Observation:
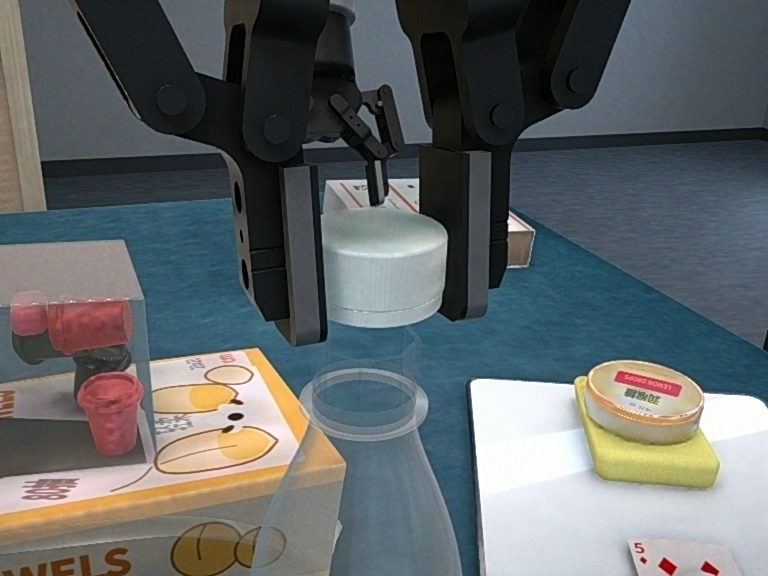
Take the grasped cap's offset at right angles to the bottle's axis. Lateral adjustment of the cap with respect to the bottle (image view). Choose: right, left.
Left
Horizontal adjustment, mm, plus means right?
-1.4 mm
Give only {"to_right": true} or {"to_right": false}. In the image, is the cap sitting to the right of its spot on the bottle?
{"to_right": true}
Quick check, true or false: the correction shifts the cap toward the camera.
False
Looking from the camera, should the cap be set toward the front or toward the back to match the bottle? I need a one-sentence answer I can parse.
It should be set toward the back.
